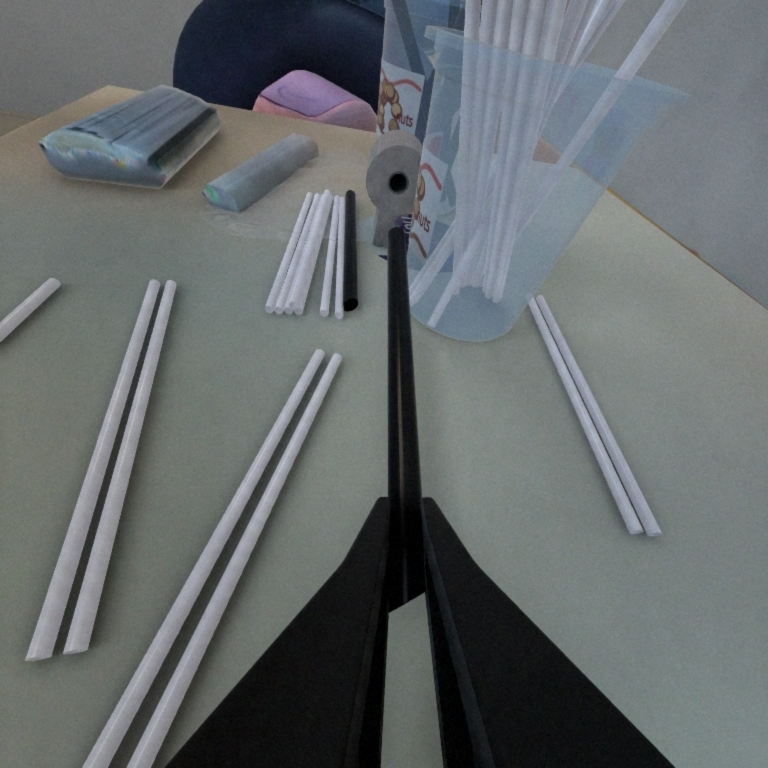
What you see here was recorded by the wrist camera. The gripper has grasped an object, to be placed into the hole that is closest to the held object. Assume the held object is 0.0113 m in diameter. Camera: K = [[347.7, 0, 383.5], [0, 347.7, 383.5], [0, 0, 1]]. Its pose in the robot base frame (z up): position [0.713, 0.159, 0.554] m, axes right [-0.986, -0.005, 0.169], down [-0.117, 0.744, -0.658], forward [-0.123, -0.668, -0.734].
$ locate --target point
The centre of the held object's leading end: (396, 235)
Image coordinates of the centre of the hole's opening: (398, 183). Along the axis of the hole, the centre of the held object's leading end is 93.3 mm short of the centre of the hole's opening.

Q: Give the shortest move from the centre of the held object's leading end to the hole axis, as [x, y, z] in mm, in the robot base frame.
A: [-3.3, 0.0, 0.6]

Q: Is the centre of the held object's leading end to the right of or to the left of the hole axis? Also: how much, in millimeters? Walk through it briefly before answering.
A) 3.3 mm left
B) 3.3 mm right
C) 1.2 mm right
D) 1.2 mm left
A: Leading end at (396, 235), hole at (398, 183)
Gap along the axis ≈ 93.3 mm
Pushed straight in, it lands at (394, 183)
Its miss has a component of 4.1 px to the left
Scale that way ≈ 1.23 px/mm
Offset = 4.1 / 1.23 = 3.3 mm
Answer: A

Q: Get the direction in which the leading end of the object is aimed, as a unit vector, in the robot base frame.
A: [0.01, -1.00, 0.04]

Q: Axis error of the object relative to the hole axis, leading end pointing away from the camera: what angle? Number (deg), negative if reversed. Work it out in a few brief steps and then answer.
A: Leading end at (396, 235)
50 mm back along its center line: (397, 281)
If it were straight, that would be at (398, 278)
The difference has a component of 3.4 px further from the camera
At about 1.64 px/mm, that's 3.4 / 1.64 = 2.1 mm
Its tail end leans asin(2.1 / 50) = 2° that way, so its leading end points nearer to the camera
Answer: -2
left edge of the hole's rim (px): (389, 183)
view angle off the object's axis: 27 deg
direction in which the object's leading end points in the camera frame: [0.01, -0.77, 0.64]
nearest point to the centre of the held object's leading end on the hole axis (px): (401, 235)
